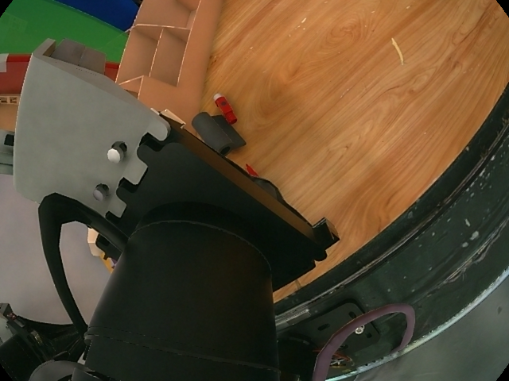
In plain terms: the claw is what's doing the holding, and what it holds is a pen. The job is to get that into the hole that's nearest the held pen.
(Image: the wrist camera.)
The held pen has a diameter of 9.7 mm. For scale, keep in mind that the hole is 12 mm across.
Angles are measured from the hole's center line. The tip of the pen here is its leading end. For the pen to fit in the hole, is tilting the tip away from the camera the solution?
No
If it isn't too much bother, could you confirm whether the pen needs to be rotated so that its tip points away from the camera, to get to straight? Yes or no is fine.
No
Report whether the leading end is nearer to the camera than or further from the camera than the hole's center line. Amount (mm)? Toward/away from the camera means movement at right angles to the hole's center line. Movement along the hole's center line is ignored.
Unclear from this view: probably between 5 mm nearer and 5 mm further. I'd look again from closer, or from another side.
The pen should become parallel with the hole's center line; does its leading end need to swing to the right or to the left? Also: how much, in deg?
5.9 degrees left
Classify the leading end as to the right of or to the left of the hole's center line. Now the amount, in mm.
8 mm right
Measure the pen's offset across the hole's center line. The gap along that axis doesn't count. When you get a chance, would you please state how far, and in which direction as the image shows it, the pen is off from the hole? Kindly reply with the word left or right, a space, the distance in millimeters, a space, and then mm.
right 8 mm
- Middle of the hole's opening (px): [225, 150]
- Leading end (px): [246, 163]
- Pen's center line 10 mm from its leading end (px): [251, 171]
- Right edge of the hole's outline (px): [230, 146]
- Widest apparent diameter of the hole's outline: 12 px
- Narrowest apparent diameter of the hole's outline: 5 px
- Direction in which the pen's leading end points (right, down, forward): [-0.46, -0.76, 0.46]
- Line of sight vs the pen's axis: 55.4 degrees
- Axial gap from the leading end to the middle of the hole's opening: 24 mm
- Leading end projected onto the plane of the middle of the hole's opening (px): [231, 146]
